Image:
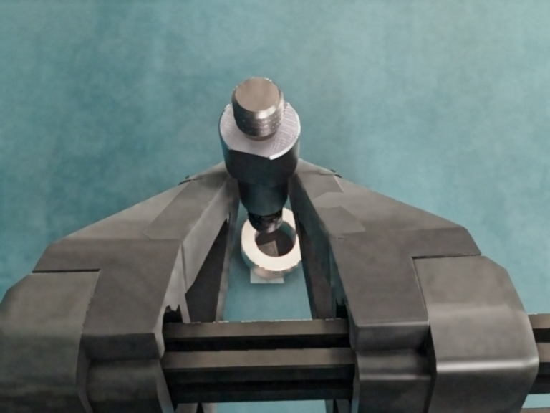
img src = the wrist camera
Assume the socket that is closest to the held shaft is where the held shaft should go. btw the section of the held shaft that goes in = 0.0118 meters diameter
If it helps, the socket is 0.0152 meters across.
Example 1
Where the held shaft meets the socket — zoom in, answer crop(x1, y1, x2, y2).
crop(200, 150, 330, 280)
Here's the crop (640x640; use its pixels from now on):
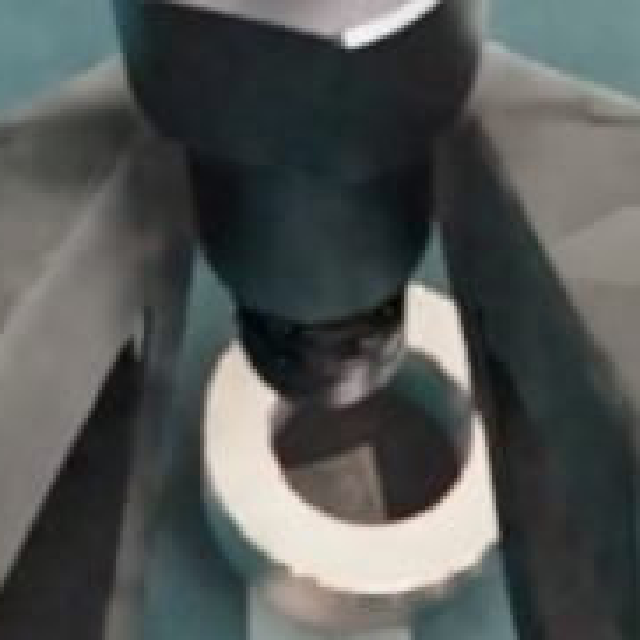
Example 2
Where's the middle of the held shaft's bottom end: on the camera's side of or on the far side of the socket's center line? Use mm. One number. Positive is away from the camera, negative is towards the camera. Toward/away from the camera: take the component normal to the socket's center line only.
-0.5
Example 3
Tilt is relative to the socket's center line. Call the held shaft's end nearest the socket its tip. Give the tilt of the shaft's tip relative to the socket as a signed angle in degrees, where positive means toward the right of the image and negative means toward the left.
+4°
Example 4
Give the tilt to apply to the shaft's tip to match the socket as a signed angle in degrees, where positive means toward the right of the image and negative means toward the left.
-4°
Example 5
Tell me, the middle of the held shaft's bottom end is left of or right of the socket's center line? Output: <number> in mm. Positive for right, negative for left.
-4.1
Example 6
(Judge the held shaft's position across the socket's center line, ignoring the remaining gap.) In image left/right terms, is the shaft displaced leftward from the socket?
Yes
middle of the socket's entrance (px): (371, 430)
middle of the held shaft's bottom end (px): (324, 339)
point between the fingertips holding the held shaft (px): (312, 106)
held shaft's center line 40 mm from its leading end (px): (304, 37)
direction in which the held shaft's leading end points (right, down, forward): [0.01, 0.44, 0.90]
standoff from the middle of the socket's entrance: 16.1 mm
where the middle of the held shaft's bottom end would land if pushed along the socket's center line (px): (315, 428)
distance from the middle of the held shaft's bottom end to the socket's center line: 4.2 mm
